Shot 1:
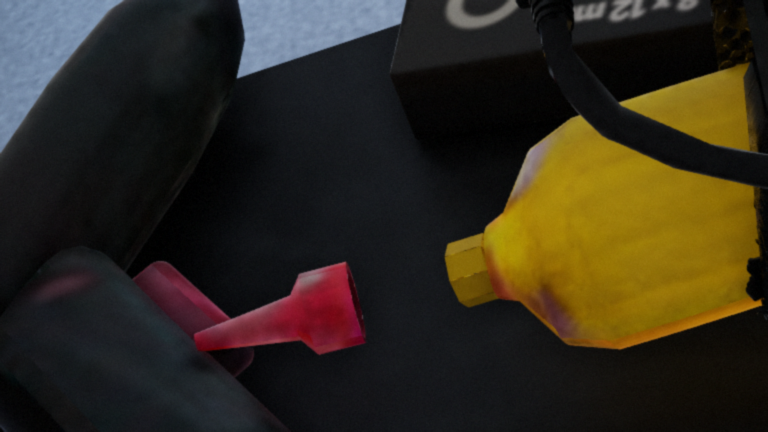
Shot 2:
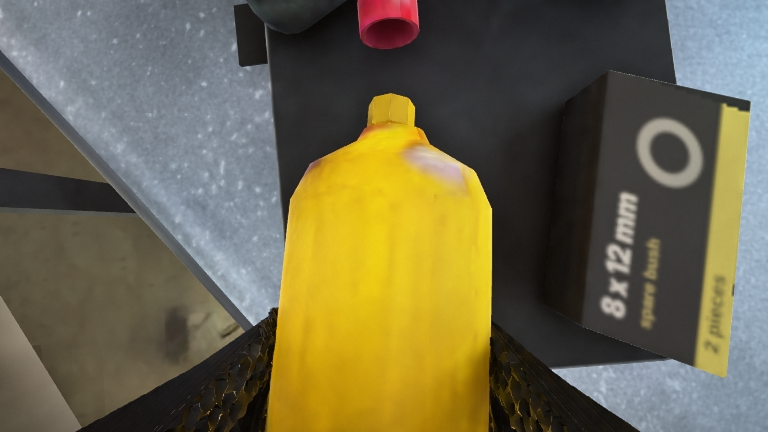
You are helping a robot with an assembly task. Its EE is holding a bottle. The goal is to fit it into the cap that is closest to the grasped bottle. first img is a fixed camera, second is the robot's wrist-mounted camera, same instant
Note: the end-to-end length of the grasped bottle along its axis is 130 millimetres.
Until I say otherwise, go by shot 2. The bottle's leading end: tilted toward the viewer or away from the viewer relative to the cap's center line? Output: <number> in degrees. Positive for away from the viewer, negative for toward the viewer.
+14

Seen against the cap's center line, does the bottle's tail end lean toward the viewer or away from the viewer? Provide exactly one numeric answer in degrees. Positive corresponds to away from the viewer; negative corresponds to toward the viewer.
-14

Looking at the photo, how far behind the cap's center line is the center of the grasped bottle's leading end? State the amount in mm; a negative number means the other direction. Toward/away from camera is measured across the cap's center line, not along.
-1.9

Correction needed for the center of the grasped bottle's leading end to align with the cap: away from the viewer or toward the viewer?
Away

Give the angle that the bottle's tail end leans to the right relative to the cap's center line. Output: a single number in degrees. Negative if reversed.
-7

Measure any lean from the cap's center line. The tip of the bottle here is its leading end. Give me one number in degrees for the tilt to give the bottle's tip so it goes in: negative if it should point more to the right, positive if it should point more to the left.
+7°
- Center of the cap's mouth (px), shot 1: (355, 302)
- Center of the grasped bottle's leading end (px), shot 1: (458, 275)
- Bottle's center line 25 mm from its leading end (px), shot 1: (559, 244)
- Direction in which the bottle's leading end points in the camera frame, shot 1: [-0.90, 0.29, 0.32]
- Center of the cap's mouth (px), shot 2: (389, 33)
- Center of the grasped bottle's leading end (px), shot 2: (391, 106)
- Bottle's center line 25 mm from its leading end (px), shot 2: (386, 178)
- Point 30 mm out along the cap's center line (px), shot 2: (394, 124)
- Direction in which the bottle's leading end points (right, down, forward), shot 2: [0.07, -0.98, 0.19]
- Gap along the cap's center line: 24.6 mm
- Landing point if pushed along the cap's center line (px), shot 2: (387, 30)
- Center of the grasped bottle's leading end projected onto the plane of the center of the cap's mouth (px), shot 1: (353, 299)
